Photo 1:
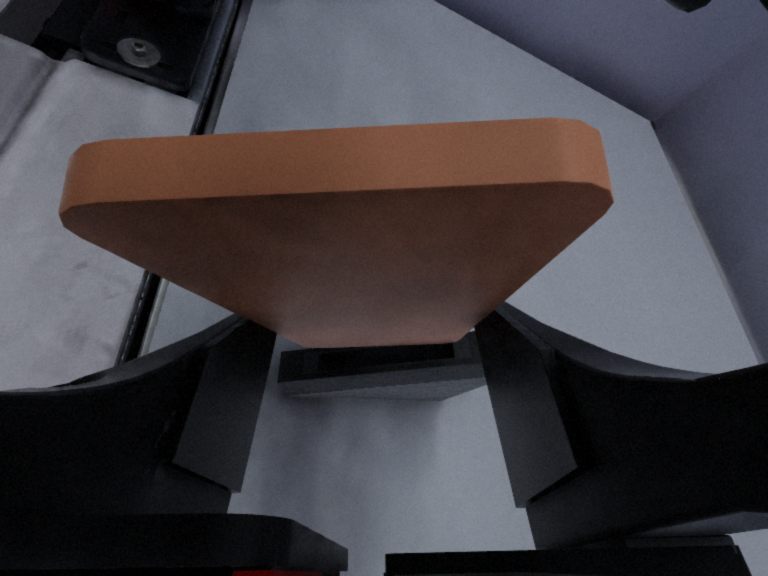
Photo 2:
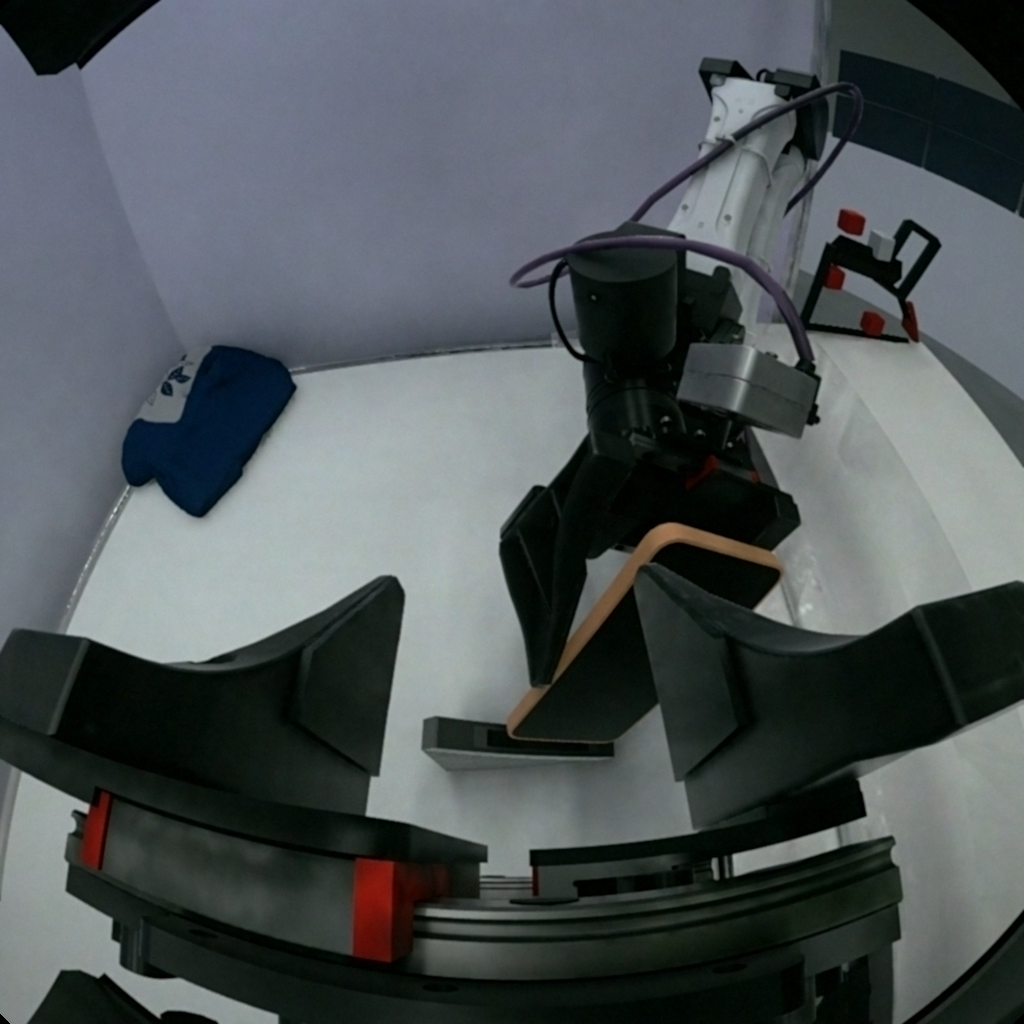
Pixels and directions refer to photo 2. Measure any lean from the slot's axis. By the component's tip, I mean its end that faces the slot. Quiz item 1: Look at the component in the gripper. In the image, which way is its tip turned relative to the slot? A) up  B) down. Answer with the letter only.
B

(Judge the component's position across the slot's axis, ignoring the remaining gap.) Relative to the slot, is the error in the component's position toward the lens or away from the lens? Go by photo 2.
Toward the lens

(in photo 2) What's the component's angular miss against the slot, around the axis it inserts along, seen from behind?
2 degrees clockwise

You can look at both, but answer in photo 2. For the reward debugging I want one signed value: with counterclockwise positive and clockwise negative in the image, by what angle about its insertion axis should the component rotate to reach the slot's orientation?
2°

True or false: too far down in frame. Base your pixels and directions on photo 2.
False
